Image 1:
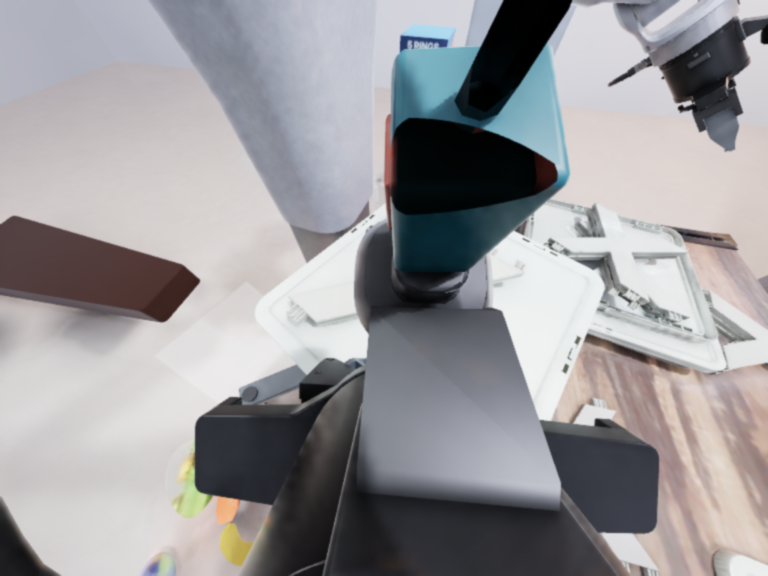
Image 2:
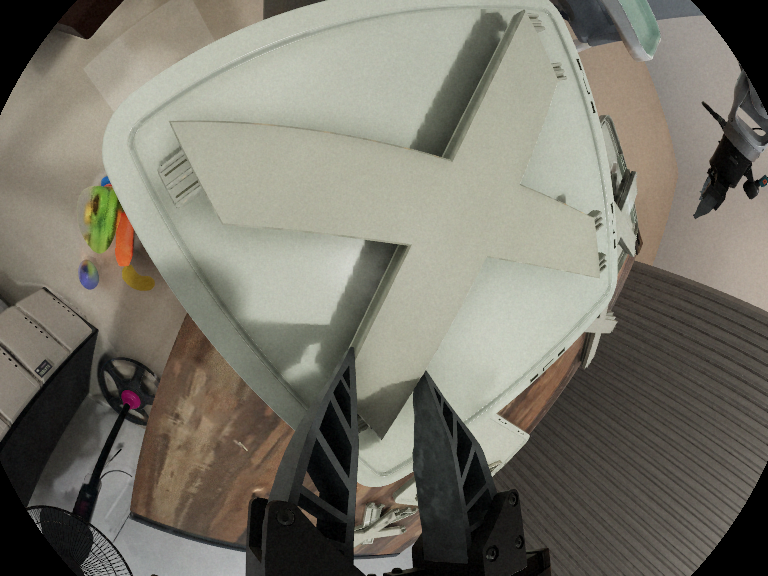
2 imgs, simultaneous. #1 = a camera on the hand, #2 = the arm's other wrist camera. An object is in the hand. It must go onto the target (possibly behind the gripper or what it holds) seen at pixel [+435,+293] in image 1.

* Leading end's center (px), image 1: (405, 288)
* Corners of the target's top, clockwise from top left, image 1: (244, 310), (413, 181), (610, 277), (491, 570)
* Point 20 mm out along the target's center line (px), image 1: (440, 281)
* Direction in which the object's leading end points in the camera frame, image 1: [0.05, 0.51, 0.86]
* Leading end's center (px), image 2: (458, 209)
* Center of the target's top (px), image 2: (493, 232)
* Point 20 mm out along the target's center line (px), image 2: (524, 239)
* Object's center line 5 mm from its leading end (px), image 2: (465, 210)
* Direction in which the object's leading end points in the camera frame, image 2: [-0.30, -0.31, 0.90]
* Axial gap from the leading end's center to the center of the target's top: 8.9 mm
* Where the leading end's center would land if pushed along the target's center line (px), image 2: (446, 207)
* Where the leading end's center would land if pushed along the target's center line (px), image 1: (405, 293)
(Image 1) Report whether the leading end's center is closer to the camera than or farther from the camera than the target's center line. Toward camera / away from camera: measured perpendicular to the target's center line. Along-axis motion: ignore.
Closer
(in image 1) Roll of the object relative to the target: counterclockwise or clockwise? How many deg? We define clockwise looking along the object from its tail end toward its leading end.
0°
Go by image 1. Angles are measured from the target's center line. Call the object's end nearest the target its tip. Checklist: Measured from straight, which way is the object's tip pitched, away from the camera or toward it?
The tip is pitched 2° away from the camera.
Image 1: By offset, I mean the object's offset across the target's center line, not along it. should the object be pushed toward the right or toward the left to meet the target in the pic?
toward the right
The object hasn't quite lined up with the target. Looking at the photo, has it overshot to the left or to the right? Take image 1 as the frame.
It has overshot to the left.
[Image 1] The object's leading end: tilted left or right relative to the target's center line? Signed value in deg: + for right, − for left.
+3
